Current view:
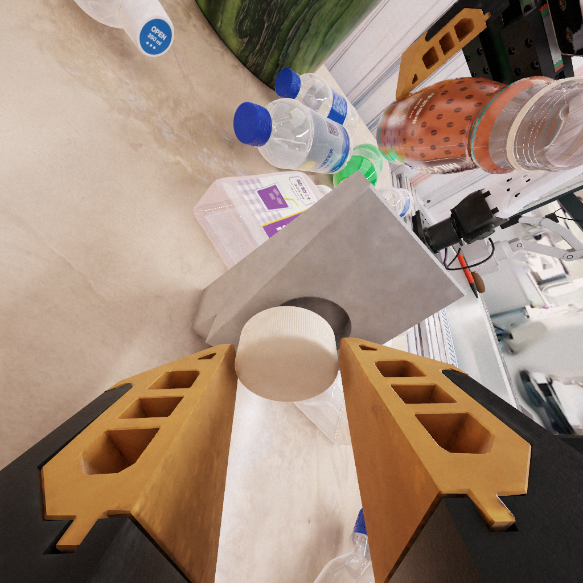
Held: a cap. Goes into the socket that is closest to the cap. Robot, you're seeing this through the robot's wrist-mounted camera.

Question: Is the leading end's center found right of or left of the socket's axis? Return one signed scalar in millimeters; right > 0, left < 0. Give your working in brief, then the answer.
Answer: Leading end at x=287, y=343, socket at x=308, y=330
Gap along the axis ≈ 12.3 mm
Pushed straight in, it lands at x=288, y=321
Its miss has a component of 19.7 px left
Scale that way ≈ 2.35 px/mm
Offset = 19.7 / 2.35 = 8.4 mm
Answer: -8.4

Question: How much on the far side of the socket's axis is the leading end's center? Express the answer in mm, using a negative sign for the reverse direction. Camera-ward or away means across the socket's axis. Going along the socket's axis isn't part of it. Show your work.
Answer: Leading end at x=287, y=343, socket at x=308, y=330
Gap along the axis ≈ 12.3 mm
Pushed straight in, it lands at x=288, y=321
Its miss has a component of 8.5 px toward the camera
Scale that way ≈ 1.72 px/mm
Offset = 8.5 / 1.72 = 4.9 mm
Answer: -4.9

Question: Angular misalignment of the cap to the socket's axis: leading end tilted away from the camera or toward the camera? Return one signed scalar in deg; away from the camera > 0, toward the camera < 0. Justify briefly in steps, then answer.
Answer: Leading end at x=287, y=343
10 mm back along its center line: x=286, y=364
If it were straight, that would be at x=286, y=364
The difference has a component of 0.7 px toward the camera
At about 1.85 px/mm, that's 0.7 / 1.85 = 0.4 mm
Its tail end leans asin(0.4 / 10) = 2° that way, so its leading end points away from the camera
Answer: 2
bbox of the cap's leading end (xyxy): [240, 305, 334, 374]
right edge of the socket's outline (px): x=351, y=331
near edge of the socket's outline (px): x=310, y=296
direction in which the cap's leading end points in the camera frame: [0.02, -0.55, 0.84]
